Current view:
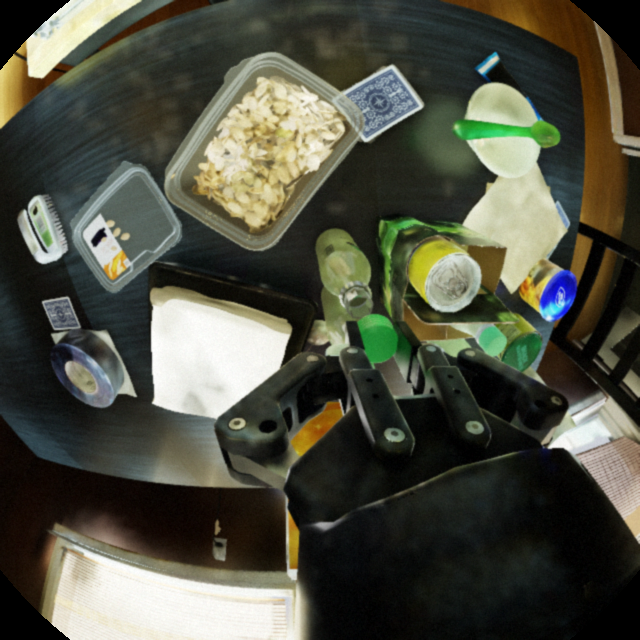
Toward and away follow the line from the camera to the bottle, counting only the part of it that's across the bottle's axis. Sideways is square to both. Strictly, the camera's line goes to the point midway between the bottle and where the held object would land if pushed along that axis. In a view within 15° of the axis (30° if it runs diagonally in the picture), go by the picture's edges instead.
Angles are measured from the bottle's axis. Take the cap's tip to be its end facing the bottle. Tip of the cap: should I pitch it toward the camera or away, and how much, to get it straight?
Toward, 9°
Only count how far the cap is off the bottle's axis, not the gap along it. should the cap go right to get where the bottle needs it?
no
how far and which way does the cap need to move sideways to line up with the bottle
1.7 mm left
